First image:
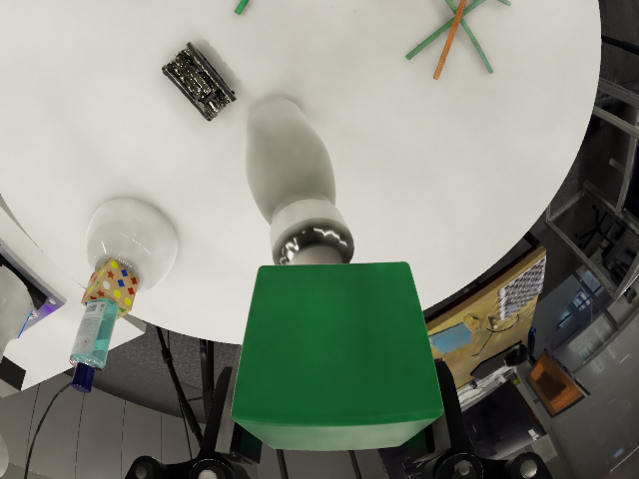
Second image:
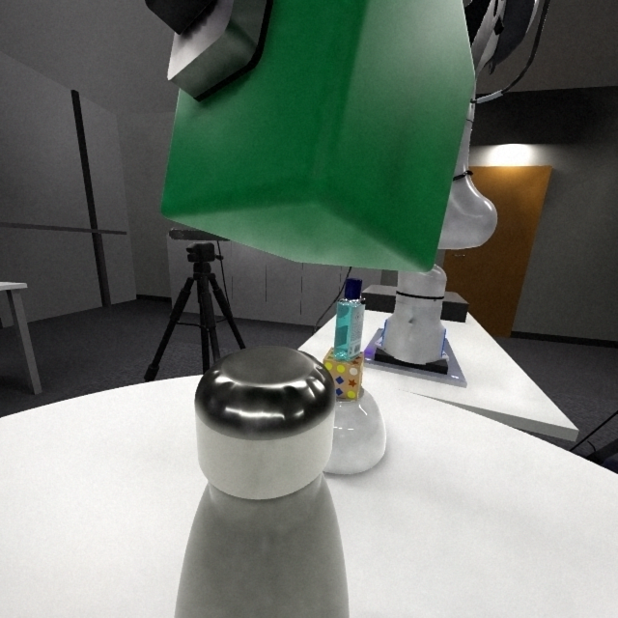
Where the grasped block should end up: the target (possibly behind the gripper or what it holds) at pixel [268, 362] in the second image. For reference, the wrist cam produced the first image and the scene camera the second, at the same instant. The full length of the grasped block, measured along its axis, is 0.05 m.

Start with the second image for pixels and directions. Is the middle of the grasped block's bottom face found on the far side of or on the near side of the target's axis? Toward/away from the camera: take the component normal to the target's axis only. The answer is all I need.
near side
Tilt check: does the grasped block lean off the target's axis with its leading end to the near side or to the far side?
near side
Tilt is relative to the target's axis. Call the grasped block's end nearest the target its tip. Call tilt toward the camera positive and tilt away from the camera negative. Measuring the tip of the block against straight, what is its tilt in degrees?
+9°
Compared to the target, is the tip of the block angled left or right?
Left.
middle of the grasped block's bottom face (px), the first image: [334, 307]
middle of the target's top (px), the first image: [317, 265]
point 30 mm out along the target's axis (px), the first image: [332, 313]
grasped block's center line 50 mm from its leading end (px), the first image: [337, 441]
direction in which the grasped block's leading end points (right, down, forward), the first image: [0.01, -0.65, 0.76]
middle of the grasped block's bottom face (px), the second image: [301, 247]
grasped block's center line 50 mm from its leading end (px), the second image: [341, 38]
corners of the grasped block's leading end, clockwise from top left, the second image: [157, 216], [317, 193], [433, 275], [296, 262]
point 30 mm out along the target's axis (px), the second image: [270, 263]
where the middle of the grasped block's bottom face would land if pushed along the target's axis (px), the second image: [296, 375]
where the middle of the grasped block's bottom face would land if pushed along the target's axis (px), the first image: [315, 248]
